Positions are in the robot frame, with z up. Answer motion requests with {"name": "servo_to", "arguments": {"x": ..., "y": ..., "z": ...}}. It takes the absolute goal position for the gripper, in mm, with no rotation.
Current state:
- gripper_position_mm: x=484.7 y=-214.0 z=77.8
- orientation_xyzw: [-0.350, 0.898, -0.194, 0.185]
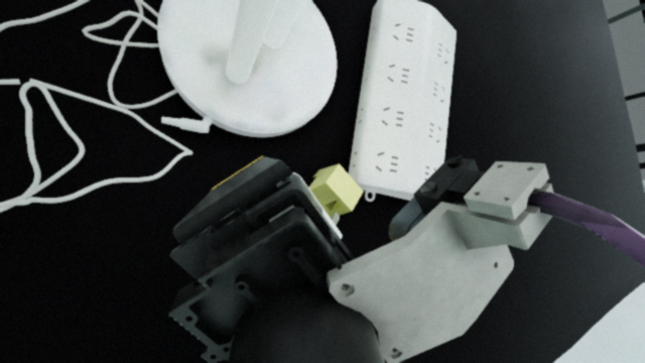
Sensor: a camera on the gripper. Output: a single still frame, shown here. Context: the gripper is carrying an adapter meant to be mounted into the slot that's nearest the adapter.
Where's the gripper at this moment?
x=484.7 y=-214.0 z=77.8
